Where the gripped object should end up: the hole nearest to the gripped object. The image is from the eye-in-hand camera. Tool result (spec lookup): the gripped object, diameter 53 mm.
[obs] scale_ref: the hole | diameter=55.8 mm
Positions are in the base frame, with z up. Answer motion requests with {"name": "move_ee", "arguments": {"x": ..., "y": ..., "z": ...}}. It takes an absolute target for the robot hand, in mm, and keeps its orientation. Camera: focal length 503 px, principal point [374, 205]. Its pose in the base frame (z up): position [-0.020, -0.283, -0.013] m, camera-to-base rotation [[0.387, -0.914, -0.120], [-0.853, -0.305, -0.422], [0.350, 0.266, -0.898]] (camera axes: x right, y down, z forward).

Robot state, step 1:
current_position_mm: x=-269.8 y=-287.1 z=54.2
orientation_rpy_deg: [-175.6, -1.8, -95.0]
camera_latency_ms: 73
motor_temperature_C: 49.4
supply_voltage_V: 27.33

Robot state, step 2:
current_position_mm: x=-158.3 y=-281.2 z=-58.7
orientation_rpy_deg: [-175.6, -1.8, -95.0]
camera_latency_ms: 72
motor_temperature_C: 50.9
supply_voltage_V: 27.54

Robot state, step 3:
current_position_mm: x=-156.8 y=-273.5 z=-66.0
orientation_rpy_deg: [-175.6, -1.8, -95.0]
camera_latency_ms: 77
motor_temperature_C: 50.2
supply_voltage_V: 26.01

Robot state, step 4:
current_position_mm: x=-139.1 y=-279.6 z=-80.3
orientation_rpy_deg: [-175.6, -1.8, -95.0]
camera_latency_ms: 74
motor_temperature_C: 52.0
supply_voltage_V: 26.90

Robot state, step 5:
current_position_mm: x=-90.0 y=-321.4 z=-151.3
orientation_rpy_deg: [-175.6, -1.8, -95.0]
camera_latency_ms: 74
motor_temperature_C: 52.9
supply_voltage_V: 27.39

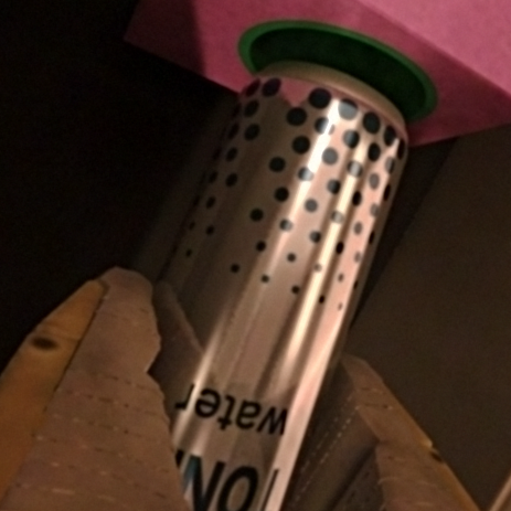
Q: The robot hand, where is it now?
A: x=-90.0 y=-321.4 z=-151.3
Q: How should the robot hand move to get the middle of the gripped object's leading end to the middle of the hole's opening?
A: {"name": "move_ee", "arguments": {"x": -83.3, "y": -320.9, "z": -154.6}}
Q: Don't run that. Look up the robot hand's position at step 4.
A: x=-139.1 y=-279.6 z=-80.3
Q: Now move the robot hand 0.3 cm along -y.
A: {"name": "move_ee", "arguments": {"x": -90.0, "y": -324.4, "z": -151.3}}
